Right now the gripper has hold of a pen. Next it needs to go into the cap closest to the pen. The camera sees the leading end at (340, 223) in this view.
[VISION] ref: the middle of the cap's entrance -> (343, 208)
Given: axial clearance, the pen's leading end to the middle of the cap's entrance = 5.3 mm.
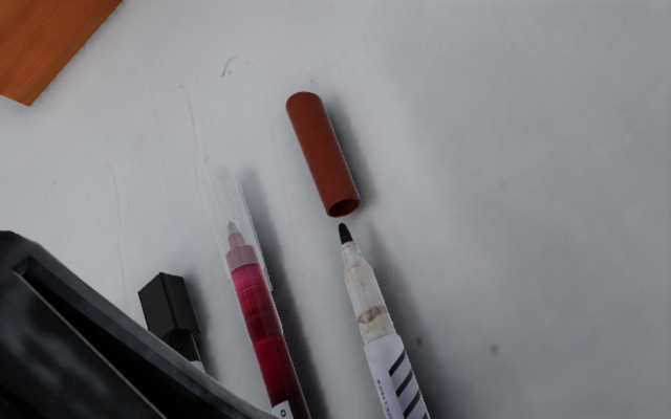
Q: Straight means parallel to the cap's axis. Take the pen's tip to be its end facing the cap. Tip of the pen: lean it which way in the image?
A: Left

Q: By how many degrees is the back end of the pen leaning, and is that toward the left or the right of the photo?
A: 2°, toward the left.

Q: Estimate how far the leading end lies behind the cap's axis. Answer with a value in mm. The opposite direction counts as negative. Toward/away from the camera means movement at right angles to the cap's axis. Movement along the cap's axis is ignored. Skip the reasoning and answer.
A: -2

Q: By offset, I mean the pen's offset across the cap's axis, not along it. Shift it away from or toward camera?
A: Away

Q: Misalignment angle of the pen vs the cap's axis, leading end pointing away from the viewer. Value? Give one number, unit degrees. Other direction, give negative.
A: 0
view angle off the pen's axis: 64 degrees
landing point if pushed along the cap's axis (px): (335, 208)
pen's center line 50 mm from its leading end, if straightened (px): (405, 390)
